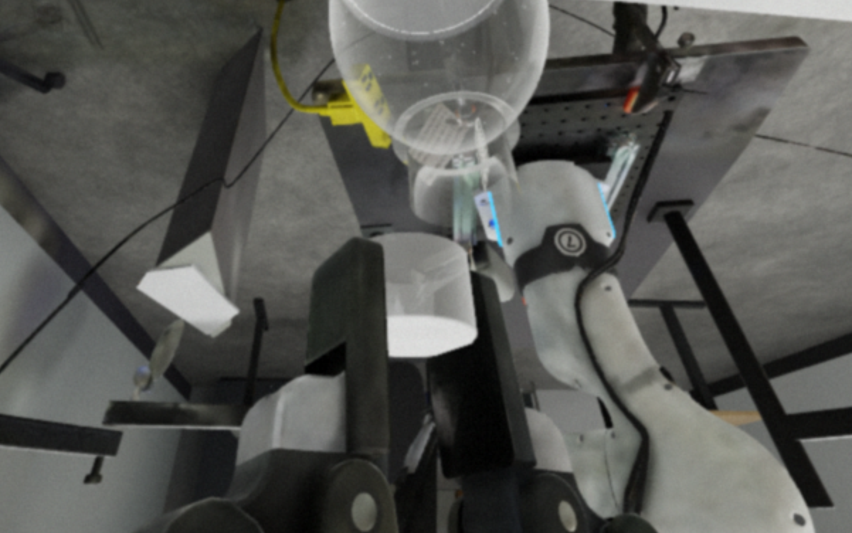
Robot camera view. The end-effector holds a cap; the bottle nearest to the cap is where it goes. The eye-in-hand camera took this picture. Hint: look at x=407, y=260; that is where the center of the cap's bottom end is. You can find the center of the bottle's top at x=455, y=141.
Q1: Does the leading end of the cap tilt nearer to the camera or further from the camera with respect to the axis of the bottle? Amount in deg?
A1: Further, 1 degree
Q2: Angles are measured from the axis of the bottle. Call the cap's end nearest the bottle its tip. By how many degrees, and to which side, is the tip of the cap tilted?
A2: 2° to the right
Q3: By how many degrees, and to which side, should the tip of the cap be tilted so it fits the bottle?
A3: 2° to the left
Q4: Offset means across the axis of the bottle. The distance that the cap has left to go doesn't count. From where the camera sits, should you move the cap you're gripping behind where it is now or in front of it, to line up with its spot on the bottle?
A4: In front
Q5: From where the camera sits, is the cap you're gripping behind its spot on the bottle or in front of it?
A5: Behind
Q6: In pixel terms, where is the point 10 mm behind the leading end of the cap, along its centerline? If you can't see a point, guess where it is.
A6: x=408, y=302
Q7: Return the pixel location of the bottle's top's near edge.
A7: x=454, y=98
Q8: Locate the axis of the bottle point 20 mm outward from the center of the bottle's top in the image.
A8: x=467, y=210
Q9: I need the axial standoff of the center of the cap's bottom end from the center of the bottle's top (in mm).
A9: 24.4 mm
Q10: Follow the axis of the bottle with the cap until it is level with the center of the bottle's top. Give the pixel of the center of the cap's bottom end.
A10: x=401, y=177
